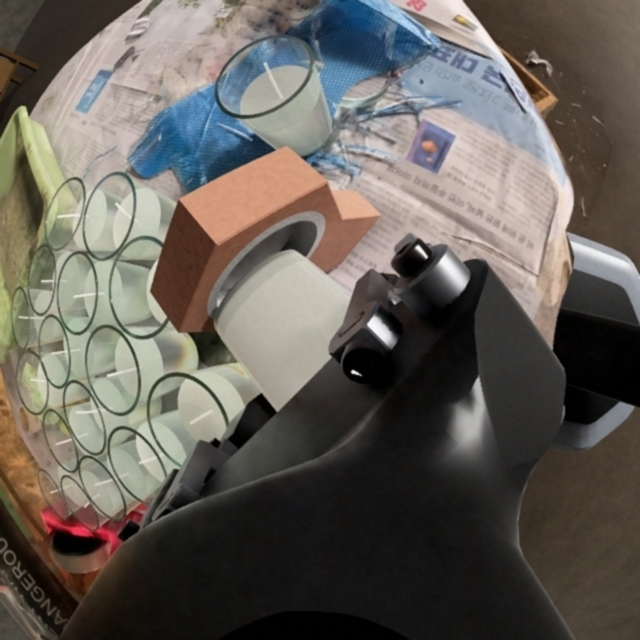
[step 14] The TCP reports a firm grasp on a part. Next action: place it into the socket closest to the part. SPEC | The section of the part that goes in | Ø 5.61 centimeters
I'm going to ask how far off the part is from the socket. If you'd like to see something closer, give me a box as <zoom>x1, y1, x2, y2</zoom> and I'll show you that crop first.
<zoom>70, 170, 340, 440</zoom>
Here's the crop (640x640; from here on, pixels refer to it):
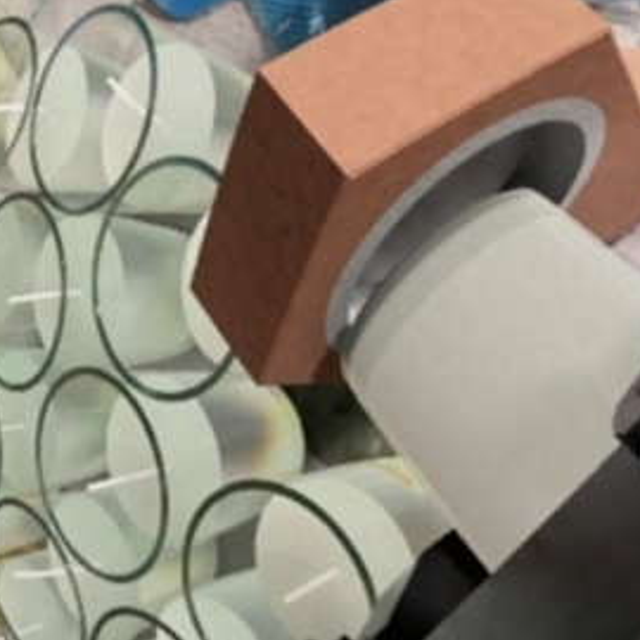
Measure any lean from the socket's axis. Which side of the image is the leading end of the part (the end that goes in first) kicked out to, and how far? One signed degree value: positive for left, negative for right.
2°
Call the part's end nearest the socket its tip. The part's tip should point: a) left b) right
b
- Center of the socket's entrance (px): (472, 235)
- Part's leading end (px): (440, 284)
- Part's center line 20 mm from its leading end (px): (507, 355)
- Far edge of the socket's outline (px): (498, 271)
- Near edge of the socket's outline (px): (435, 183)
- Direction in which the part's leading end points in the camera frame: [-0.69, -0.71, 0.12]
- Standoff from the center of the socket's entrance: 2.2 mm
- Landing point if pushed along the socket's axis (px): (433, 276)
